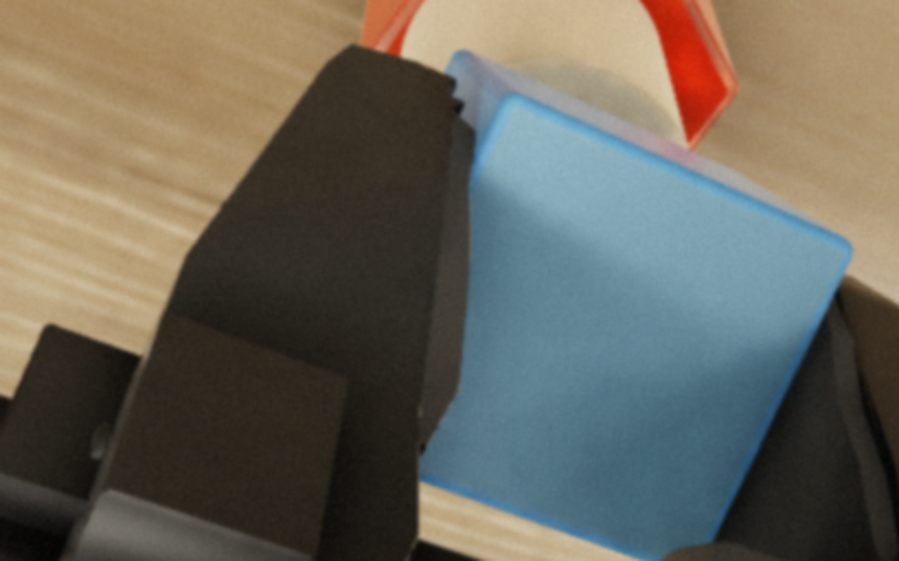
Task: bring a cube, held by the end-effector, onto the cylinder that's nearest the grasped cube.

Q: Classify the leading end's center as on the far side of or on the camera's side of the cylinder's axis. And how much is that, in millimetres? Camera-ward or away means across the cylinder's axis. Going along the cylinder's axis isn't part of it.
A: 0 mm
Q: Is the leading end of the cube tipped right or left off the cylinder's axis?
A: Left
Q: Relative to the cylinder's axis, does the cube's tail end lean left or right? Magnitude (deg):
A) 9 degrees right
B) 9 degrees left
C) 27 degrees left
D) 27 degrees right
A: A
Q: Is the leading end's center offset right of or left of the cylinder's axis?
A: Left
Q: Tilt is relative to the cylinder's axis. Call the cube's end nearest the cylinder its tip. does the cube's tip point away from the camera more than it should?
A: yes
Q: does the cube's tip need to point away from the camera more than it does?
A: no
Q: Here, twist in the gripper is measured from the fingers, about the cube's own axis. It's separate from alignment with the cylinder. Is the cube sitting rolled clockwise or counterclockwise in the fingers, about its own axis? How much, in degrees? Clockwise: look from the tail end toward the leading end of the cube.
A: 1 degree clockwise
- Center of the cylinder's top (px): (542, 200)
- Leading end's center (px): (537, 253)
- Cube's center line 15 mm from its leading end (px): (571, 297)
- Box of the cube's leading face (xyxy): [324, 44, 744, 446]
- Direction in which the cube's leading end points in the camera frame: [-0.20, -0.18, 0.96]
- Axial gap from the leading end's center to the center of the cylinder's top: 10 mm
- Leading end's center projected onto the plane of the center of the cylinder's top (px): (533, 200)
